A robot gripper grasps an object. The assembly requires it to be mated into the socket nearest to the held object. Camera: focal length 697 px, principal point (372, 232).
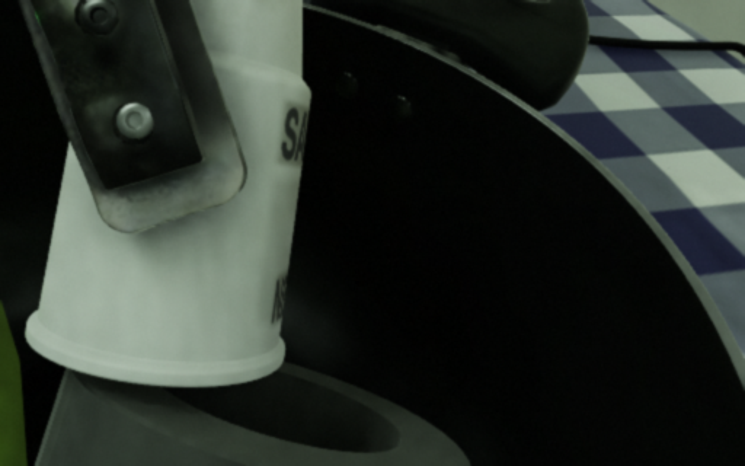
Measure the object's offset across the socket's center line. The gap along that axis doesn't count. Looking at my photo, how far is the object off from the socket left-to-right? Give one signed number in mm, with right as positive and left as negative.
-24.4 mm

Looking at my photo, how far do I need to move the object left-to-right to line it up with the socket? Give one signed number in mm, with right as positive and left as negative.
+24.4 mm

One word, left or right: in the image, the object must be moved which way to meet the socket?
right

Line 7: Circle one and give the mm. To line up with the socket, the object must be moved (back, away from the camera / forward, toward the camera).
Back, away from the camera, 6.0 mm

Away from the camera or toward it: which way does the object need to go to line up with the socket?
away

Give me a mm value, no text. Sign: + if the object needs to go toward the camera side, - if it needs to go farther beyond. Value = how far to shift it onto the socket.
-6.0

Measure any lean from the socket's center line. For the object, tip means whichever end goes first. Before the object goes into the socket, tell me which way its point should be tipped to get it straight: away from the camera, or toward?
Toward

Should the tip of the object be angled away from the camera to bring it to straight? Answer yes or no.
no

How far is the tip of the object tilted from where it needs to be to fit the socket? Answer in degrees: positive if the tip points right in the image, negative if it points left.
+8°

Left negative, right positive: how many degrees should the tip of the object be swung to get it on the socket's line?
-8°
